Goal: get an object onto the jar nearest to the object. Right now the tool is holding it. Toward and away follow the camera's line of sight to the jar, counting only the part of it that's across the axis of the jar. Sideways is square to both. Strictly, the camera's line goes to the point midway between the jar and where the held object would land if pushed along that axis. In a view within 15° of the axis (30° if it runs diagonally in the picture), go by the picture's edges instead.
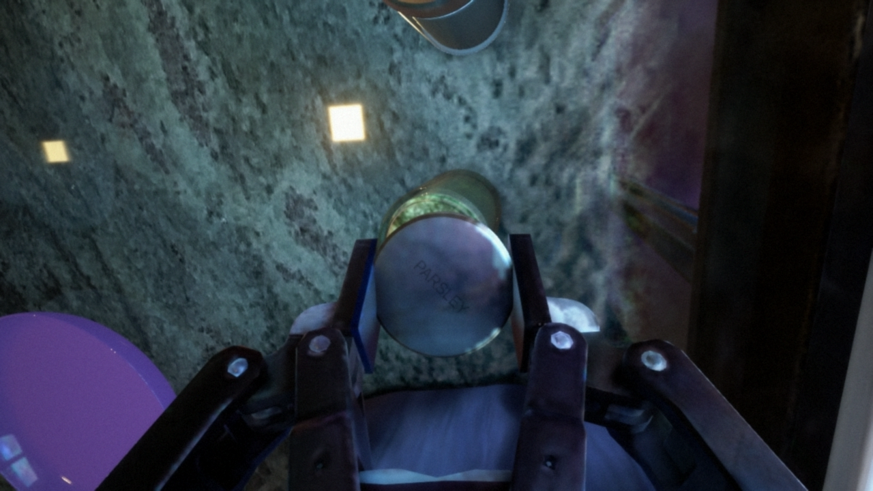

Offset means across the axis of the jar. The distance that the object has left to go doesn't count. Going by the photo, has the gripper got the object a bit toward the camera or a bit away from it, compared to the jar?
A bit away from the camera, 1.3 mm.

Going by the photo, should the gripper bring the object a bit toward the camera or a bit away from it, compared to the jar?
A bit toward the camera, 1.3 mm.

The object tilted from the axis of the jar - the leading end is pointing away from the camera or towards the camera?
away

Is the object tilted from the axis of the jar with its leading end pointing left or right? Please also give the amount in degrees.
2° left
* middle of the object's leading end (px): (443,279)
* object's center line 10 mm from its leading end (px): (442,285)
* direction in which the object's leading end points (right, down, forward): [0.05, -0.11, 0.99]
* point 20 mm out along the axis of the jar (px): (417,268)
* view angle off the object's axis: 11°
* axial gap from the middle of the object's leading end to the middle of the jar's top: 13.1 mm
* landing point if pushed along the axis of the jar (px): (449,266)
